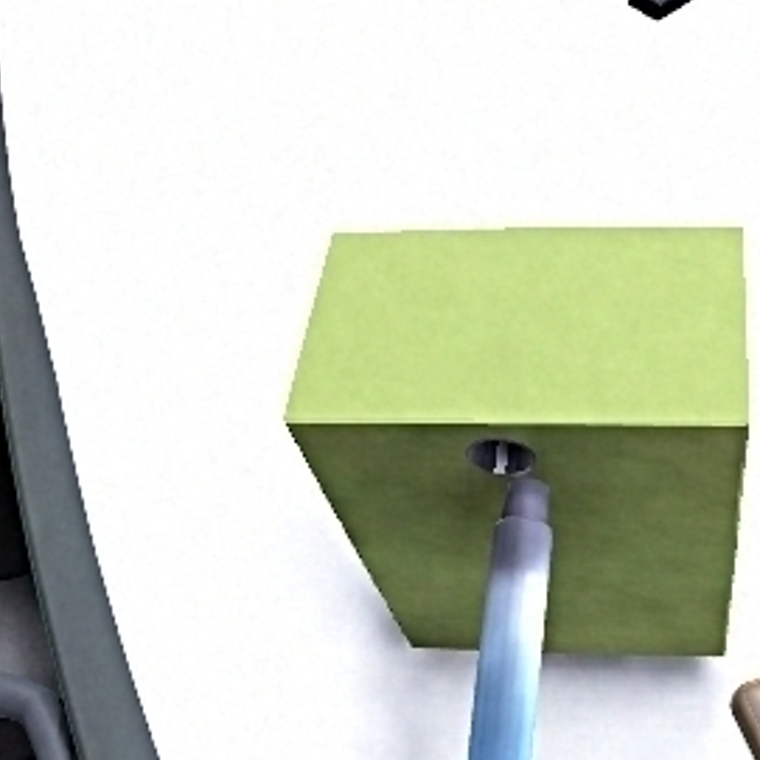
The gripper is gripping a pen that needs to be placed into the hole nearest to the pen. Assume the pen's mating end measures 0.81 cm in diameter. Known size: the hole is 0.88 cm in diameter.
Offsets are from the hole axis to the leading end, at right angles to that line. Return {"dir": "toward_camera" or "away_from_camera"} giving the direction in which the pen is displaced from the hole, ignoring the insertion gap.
{"dir": "away_from_camera"}
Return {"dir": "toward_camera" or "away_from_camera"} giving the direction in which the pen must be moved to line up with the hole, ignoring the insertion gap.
{"dir": "toward_camera"}
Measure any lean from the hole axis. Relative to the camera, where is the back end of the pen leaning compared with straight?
Away from the camera
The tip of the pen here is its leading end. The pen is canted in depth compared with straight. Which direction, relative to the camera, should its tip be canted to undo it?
Away from the camera
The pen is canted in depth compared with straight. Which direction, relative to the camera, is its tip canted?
Toward the camera
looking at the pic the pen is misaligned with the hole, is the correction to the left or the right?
to the left
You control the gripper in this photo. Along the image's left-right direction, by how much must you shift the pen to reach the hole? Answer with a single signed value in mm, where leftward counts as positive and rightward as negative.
+4 mm
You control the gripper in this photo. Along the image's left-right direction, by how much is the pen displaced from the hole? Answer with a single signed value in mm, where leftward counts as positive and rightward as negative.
-4 mm
